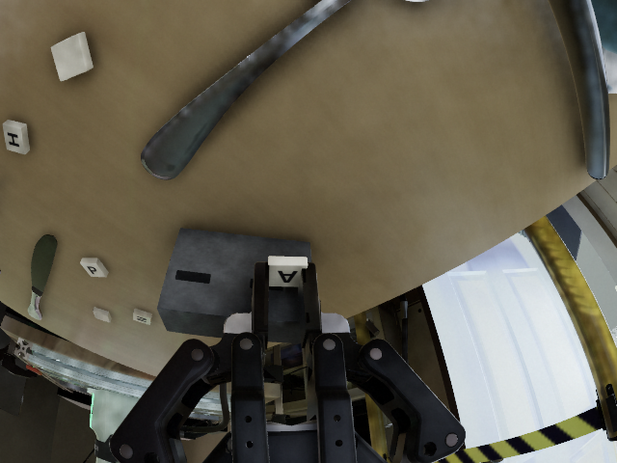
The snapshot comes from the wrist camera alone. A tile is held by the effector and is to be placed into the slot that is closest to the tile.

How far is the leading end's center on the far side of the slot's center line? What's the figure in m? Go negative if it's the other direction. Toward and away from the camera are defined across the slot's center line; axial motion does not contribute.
-0.001
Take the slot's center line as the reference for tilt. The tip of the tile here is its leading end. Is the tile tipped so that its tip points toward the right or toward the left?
Its tip points toward the right.
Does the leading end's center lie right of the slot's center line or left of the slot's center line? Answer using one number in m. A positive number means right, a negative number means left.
0.009
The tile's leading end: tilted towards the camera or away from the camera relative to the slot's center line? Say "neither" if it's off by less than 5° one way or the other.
neither
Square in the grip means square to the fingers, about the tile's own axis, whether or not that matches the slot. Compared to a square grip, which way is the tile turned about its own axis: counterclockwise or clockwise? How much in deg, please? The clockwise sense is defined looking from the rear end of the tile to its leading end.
0°
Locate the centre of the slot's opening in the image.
(267, 284)
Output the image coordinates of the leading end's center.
(286, 282)
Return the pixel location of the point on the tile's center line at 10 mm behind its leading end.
(287, 271)
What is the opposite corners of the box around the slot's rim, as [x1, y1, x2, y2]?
[249, 278, 285, 291]
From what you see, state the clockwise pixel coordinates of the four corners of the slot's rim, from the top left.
(250, 278), (285, 281), (285, 291), (249, 288)
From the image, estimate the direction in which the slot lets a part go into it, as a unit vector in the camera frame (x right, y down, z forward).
[-0.22, 0.69, 0.69]
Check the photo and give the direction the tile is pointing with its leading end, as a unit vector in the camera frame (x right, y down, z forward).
[-0.11, 0.70, 0.71]
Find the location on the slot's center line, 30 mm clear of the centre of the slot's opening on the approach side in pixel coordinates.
(275, 249)
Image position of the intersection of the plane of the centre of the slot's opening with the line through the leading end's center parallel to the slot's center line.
(283, 289)
